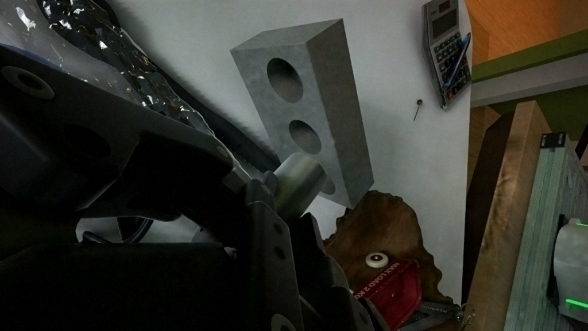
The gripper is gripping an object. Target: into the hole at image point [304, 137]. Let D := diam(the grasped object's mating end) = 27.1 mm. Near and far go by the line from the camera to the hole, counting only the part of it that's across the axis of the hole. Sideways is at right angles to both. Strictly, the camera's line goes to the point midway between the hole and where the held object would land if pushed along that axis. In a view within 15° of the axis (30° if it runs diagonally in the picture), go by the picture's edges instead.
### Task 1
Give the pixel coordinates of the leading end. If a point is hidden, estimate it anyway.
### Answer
[308, 169]
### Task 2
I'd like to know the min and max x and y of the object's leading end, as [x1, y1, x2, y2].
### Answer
[289, 151, 327, 186]
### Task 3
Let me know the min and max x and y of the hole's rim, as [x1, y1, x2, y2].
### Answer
[288, 119, 321, 154]
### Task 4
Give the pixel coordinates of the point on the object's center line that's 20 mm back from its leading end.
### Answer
[288, 192]
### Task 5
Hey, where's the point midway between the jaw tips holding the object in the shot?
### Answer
[277, 207]
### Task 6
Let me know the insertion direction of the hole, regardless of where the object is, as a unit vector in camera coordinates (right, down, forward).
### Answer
[0.65, -0.62, 0.44]
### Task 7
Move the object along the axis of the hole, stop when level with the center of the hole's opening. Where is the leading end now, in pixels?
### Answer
[332, 145]
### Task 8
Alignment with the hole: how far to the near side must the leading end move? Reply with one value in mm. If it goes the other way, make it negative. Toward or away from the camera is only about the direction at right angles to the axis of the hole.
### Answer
-18.1
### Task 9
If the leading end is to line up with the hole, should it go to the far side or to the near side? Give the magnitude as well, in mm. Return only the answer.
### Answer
18.1 mm to the far side
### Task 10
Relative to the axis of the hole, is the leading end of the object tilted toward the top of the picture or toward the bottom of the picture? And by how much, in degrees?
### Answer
3.4° up
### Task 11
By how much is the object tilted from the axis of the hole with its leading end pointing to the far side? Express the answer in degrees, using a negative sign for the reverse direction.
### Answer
+4.1
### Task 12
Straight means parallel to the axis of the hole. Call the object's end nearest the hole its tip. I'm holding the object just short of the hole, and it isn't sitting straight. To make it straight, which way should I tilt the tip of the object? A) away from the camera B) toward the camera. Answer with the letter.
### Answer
B
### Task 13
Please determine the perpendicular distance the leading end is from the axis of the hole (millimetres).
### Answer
24.3
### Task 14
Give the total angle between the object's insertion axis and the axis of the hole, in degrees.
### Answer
5.3
